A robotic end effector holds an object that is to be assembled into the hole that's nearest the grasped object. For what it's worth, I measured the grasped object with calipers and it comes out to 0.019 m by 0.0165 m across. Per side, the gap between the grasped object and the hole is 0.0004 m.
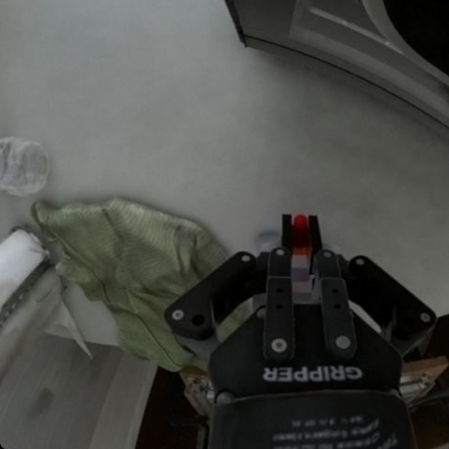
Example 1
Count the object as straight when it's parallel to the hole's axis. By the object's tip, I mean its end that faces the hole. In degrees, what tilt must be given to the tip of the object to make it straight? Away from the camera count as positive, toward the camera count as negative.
-7°

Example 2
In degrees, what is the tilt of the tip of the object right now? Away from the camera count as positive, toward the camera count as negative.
+7°

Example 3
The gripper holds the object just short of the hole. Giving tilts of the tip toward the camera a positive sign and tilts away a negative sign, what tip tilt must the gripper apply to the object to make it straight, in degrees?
+7°

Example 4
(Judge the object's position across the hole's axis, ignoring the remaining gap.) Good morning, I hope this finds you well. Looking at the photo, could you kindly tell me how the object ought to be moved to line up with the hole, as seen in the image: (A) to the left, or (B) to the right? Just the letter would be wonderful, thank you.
B

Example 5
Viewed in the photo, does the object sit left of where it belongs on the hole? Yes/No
Yes

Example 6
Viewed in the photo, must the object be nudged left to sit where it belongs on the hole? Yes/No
No
